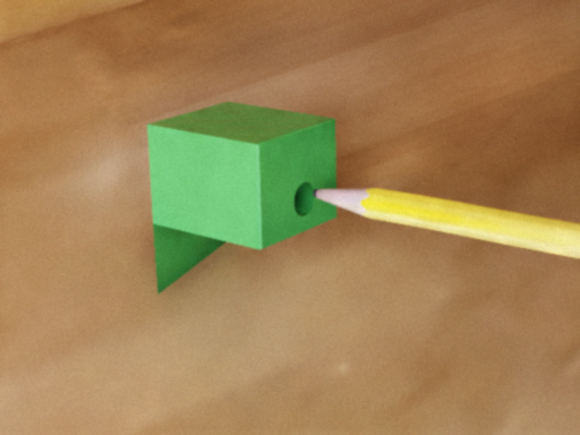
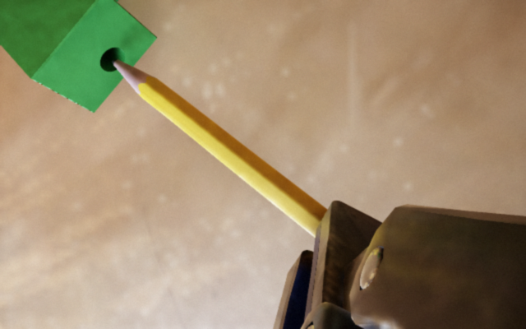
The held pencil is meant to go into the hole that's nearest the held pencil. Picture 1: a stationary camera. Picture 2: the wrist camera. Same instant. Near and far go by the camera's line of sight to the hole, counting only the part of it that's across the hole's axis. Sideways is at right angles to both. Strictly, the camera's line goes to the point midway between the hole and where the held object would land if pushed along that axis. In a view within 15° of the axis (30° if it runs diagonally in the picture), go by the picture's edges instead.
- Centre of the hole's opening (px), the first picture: (304, 199)
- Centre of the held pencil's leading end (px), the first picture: (313, 192)
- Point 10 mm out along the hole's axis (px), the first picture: (336, 205)
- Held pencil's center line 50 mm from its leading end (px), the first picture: (497, 228)
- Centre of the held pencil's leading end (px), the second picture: (114, 60)
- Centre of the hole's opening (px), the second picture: (112, 59)
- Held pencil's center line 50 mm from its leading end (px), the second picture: (231, 153)
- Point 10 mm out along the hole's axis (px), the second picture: (131, 77)
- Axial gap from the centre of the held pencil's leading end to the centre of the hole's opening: 2.7 mm
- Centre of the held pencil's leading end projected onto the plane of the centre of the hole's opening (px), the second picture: (109, 56)
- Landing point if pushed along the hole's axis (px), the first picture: (304, 191)
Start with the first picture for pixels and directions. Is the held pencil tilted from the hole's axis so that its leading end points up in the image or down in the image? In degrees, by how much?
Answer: Down, 1 degree
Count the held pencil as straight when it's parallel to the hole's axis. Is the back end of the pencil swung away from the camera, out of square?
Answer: Yes
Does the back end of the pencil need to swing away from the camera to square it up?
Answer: No
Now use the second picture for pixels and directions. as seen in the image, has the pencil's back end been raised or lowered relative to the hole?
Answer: it's been raised.
